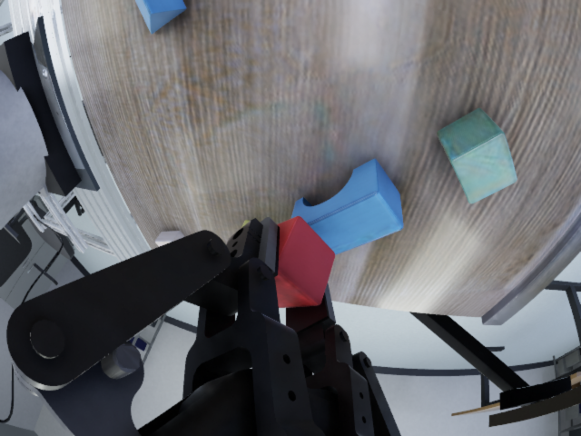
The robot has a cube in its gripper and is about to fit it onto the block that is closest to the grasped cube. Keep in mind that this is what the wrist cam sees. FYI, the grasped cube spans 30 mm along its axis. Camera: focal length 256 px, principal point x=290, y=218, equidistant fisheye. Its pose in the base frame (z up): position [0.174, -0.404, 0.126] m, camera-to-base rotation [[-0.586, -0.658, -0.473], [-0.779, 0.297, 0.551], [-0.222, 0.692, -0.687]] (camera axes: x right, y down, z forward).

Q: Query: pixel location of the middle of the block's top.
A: x=342, y=233
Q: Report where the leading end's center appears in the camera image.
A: x=297, y=241
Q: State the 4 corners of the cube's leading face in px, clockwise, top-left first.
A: x=259, y=230, x=298, y=212, x=336, y=253, x=295, y=264
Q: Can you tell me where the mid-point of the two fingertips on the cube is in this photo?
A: x=282, y=263
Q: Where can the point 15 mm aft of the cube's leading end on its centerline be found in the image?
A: x=286, y=265
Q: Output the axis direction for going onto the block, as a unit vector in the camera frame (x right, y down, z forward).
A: [0.22, -0.69, 0.69]
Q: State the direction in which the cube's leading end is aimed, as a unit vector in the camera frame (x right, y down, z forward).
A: [0.34, -0.68, 0.65]
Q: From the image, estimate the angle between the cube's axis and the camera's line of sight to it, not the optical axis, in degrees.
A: 54
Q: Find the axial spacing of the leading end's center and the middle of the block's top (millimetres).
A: 14.2
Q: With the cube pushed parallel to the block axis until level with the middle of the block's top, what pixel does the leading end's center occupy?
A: x=302, y=221
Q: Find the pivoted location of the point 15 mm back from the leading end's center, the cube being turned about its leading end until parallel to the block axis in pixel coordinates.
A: x=290, y=265
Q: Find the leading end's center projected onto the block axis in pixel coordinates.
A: x=340, y=253
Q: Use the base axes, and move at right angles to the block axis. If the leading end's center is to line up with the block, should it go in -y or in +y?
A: -y
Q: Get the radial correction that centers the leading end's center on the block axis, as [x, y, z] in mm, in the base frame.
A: [-16.4, -15.7, 0.0]
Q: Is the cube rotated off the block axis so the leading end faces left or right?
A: right
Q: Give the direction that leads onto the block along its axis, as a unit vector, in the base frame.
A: [0.00, 0.00, -1.00]
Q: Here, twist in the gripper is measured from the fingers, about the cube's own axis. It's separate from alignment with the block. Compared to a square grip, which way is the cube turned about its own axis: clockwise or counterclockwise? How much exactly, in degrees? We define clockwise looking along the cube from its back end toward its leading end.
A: 0°
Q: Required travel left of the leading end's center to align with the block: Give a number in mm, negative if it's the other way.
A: -22.6
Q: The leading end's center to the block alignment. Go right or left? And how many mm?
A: 22.6 mm right
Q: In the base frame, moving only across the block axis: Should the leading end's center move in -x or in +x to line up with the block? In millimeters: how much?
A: 16.4 mm -x
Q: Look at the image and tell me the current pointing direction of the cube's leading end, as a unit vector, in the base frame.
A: [-0.06, -0.11, -0.99]
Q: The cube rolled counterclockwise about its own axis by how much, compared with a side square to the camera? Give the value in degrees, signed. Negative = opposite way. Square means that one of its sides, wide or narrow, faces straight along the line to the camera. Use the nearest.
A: -33
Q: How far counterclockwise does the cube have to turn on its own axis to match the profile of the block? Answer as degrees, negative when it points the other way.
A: 0
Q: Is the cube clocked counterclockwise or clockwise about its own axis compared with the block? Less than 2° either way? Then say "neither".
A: neither
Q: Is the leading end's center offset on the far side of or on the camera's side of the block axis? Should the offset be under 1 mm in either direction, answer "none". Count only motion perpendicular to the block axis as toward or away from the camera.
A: camera's side
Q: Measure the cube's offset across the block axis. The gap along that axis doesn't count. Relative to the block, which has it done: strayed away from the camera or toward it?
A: toward
